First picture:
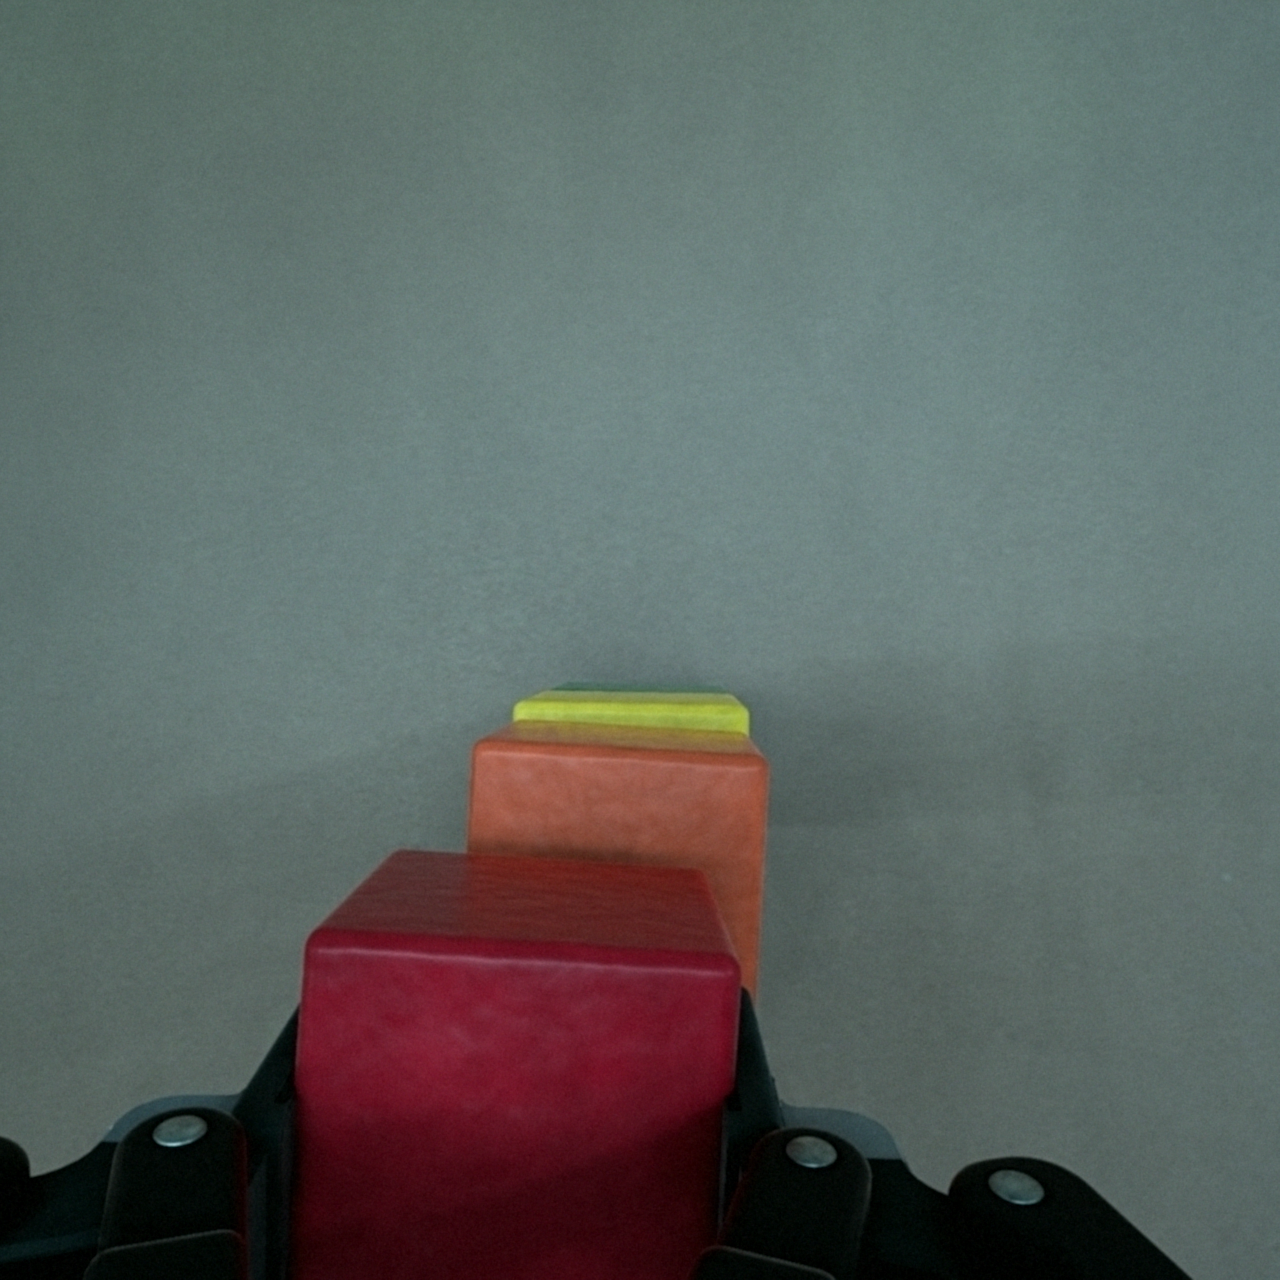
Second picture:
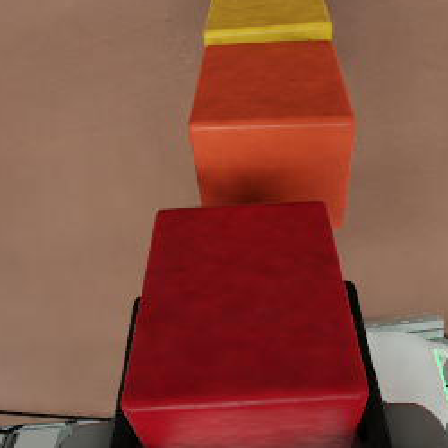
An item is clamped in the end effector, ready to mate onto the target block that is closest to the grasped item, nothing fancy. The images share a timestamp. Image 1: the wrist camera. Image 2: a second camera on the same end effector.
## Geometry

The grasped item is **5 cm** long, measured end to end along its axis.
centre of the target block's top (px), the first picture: [611, 901]
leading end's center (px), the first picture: [538, 1015]
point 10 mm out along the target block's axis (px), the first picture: [608, 915]
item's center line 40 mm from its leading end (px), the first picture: [515, 1130]
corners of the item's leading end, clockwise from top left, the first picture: [391, 846], [706, 867], [683, 1183], [368, 1164]
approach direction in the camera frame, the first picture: [0.03, 0.00, 1.00]
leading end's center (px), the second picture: [244, 252]
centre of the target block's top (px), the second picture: [272, 184]
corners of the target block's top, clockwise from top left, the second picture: [186, 126], [357, 121], [343, 231], [206, 233]
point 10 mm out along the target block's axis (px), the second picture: [273, 208]
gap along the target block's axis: 15.4 mm
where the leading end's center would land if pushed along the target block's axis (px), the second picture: [246, 213]
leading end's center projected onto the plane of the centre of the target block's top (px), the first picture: [549, 984]

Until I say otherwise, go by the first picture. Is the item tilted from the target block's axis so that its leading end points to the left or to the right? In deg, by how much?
left, 3°

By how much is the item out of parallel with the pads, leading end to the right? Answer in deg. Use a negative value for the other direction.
0

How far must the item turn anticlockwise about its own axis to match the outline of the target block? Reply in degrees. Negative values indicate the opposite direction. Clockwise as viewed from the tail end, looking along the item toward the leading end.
1

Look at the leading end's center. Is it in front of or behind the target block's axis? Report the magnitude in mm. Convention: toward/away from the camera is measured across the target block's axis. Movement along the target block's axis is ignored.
behind, 16.3 mm

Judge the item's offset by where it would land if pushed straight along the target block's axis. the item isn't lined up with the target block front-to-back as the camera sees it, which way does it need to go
forward, toward the camera

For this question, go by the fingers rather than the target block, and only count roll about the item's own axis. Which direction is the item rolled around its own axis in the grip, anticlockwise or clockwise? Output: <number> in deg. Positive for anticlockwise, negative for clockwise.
-2

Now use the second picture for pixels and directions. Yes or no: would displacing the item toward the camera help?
Yes

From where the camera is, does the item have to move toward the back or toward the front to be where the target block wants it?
front
